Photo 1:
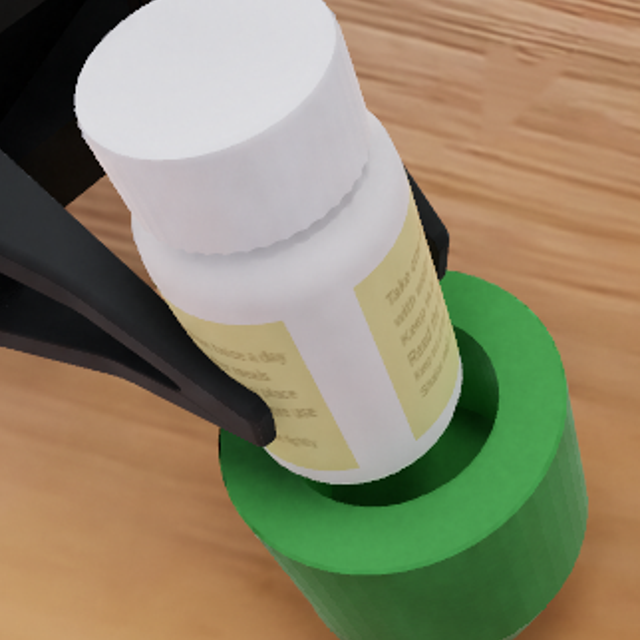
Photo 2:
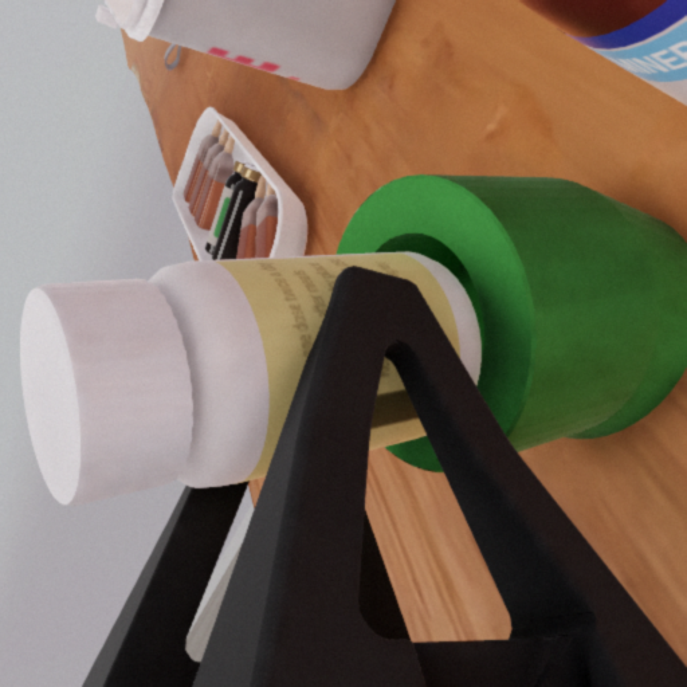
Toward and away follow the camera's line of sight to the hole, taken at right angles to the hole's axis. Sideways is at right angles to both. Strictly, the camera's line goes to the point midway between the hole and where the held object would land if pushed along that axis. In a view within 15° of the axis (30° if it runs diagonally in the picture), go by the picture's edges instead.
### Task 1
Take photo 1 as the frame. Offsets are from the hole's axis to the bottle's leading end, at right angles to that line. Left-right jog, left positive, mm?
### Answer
-3.7 mm
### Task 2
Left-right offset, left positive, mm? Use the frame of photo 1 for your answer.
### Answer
3.7 mm
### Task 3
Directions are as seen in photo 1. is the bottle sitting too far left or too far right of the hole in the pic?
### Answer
too far left
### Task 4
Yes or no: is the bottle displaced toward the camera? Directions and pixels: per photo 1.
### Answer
No
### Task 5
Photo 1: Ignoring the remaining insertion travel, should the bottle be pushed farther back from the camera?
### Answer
No.
